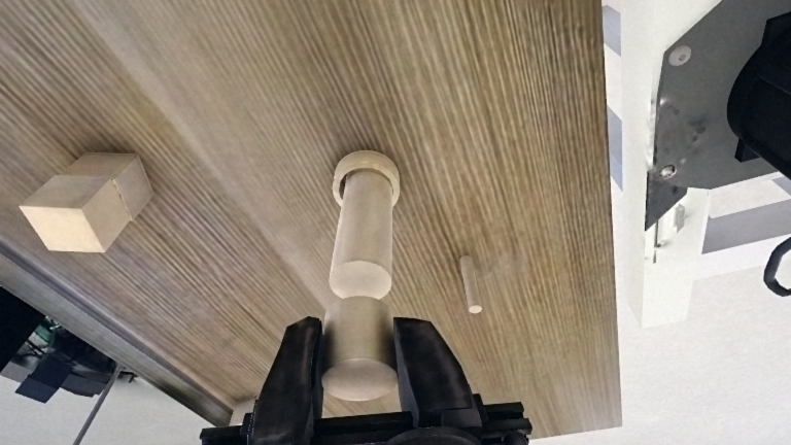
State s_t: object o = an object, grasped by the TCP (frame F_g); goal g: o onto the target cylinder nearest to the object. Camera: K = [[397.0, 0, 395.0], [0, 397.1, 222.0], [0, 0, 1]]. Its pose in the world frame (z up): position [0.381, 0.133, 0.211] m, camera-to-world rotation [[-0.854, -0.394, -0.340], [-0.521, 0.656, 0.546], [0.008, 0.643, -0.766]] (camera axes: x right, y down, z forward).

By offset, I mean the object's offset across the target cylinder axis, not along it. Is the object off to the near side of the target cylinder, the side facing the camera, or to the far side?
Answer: far

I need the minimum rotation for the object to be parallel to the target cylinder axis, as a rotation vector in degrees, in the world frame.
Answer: [-3, 3, 0]

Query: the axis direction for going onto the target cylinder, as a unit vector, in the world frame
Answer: [0.00, 0.00, -1.00]

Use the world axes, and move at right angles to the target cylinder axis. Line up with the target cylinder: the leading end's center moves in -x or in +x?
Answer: +x

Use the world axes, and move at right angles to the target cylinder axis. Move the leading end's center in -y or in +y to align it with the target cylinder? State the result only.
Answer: -y

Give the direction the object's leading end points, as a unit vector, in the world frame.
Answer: [0.06, 0.05, -1.00]

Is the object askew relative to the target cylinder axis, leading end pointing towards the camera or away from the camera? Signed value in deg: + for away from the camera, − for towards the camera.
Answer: 1

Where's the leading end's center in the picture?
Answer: (359, 318)

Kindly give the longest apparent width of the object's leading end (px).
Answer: 68 px

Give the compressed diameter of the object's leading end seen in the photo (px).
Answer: 43 px

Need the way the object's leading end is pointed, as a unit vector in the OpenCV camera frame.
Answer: [-0.09, -0.63, 0.77]

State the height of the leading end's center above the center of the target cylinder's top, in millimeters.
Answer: 18 mm

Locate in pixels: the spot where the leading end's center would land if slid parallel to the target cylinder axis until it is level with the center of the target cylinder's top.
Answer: (361, 285)

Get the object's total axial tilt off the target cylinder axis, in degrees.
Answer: 5°
